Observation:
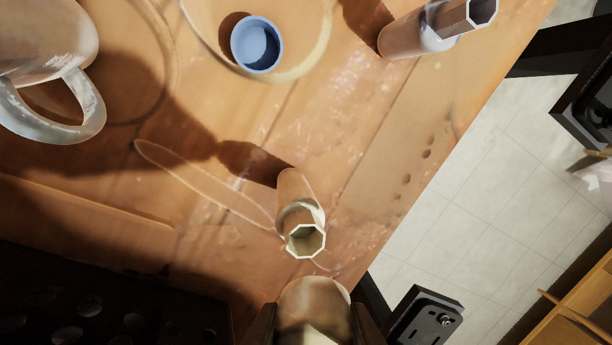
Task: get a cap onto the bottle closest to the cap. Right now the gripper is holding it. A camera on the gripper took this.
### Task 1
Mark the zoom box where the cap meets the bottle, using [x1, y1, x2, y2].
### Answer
[240, 155, 430, 345]
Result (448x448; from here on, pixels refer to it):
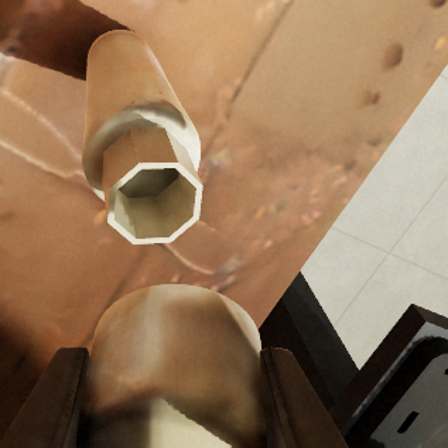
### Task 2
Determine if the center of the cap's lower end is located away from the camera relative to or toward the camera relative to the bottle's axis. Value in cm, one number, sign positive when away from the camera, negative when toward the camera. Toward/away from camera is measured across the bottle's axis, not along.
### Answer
0.29
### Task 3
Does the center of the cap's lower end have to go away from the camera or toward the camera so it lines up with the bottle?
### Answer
Toward
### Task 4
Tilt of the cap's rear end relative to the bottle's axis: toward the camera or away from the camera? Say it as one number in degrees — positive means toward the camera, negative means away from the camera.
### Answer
-0.1
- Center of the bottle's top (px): (155, 203)
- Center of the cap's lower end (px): (176, 341)
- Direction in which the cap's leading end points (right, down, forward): [0.08, -0.37, 0.93]
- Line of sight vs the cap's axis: 50.3°
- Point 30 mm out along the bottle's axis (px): (184, 306)
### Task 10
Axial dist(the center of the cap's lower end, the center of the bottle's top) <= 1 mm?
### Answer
No
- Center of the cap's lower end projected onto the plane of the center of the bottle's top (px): (146, 217)
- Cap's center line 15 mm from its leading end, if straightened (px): (198, 427)
